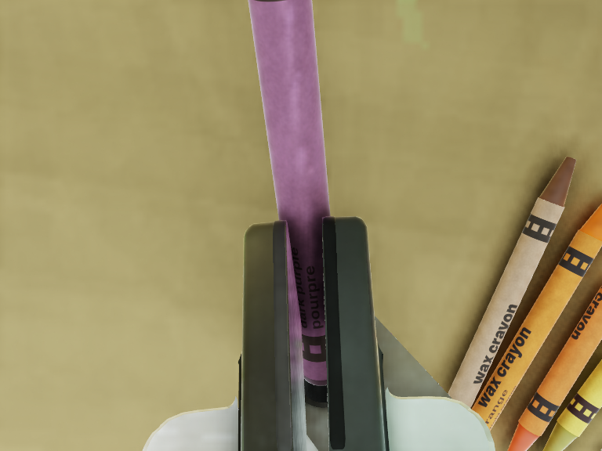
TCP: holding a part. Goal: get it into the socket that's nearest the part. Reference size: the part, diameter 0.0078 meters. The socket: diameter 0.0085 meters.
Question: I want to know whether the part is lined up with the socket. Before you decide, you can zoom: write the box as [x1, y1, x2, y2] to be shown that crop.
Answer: [210, 210, 440, 440]
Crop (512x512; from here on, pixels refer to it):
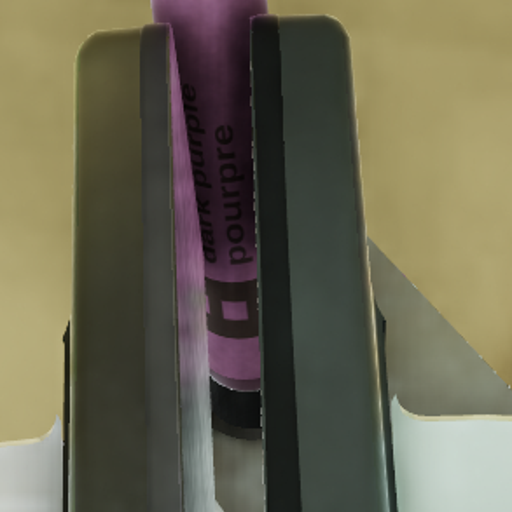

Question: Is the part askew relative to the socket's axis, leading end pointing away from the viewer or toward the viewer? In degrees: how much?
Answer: toward, 11°

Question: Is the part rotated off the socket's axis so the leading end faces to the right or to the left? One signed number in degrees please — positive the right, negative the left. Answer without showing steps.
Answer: 1

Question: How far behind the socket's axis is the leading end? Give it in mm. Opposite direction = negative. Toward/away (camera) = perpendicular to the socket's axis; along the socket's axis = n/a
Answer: 0.4

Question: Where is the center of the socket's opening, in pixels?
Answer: (253, 381)

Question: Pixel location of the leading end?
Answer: (249, 359)

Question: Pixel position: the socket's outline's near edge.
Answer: (257, 428)

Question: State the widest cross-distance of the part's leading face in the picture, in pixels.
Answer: 91 px

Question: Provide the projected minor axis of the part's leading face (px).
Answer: 68 px

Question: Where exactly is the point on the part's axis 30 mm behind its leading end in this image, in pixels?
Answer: (216, 64)

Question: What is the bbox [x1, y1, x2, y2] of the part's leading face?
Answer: [204, 325, 295, 394]

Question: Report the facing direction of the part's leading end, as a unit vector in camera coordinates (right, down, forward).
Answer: [0.10, 0.81, 0.58]

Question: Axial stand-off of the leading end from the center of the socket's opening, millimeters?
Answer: 2.8 mm

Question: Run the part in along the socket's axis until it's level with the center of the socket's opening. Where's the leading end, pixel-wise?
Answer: (251, 377)

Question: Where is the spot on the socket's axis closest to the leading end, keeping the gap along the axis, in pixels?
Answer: (251, 363)
